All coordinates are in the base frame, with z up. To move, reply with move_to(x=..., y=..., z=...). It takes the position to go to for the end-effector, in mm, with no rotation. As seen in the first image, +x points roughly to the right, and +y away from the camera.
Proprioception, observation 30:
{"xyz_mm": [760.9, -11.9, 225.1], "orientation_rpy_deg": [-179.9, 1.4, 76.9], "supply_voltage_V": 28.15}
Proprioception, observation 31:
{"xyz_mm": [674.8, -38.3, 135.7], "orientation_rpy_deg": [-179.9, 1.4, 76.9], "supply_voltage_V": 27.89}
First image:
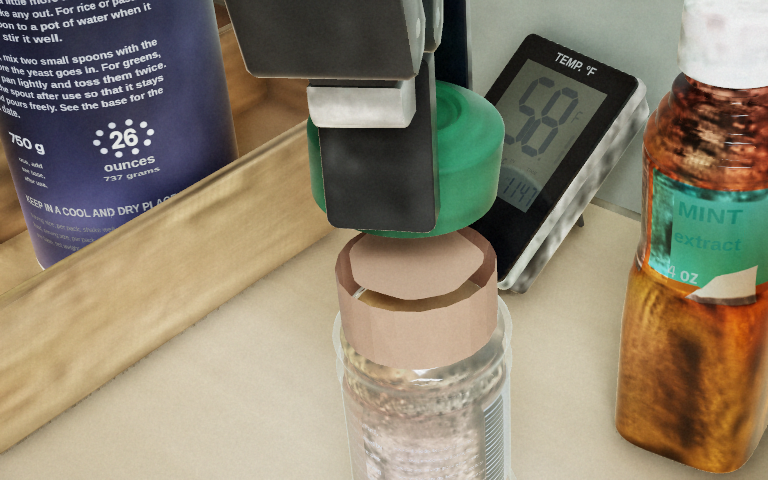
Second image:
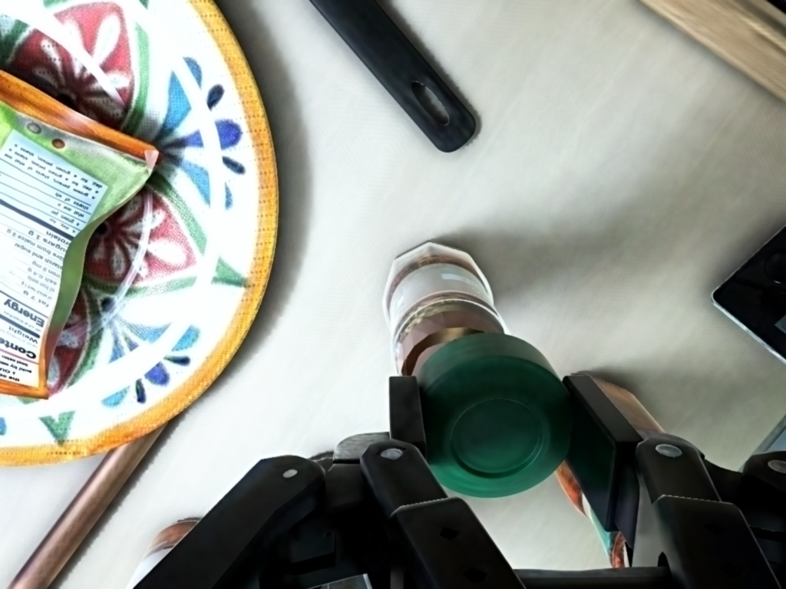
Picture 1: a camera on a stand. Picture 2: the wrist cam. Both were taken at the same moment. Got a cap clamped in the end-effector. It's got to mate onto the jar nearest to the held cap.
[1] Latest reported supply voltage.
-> 27.89 V

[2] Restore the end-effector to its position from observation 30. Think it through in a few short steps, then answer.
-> Now at [674.8, -38.3, 135.7]
Move by [86.1, 26.4, 89.4]
x: 674.8 + 86.1 = 760.9
y: -38.3 + 26.4 = -11.9
z: 135.7 + 89.4 = 225.1
Answer: move_to(x=760.9, y=-11.9, z=225.1)

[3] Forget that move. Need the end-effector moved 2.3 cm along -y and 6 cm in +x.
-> move_to(x=734.8, y=-61.3, z=135.7)

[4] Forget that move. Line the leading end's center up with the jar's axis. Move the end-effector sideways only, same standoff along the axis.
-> move_to(x=675.8, y=-44.2, z=135.7)
